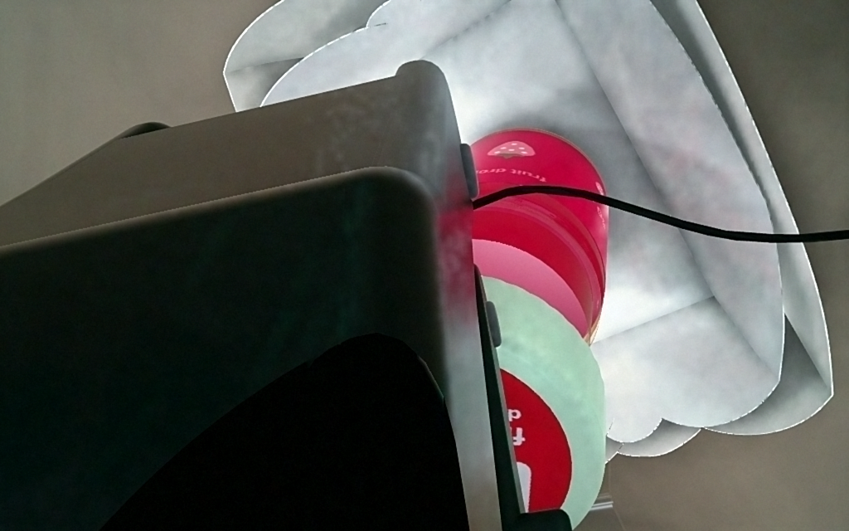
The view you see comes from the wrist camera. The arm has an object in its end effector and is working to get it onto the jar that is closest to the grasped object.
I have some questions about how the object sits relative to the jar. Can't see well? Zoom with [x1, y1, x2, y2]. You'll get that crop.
[320, 31, 820, 531]
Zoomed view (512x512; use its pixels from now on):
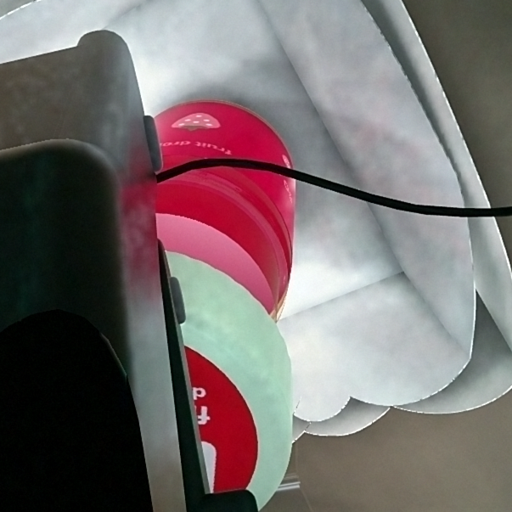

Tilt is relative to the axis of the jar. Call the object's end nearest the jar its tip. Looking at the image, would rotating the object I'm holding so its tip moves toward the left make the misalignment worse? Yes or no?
Yes

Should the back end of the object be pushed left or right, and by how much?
Left, 2°

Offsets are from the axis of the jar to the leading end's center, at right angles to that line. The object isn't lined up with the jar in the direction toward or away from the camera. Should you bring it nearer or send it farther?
Nearer

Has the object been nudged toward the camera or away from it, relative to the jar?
Away from it

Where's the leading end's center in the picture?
(145, 373)

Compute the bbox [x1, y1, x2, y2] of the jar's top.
[55, 213, 275, 406]

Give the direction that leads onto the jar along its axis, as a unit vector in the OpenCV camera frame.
[0.25, -0.42, 0.87]

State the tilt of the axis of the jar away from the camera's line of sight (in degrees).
33 deg

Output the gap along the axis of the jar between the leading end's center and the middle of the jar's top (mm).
17.4 mm

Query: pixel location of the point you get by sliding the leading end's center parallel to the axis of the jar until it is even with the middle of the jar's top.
(161, 326)

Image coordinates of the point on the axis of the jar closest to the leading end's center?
(145, 362)
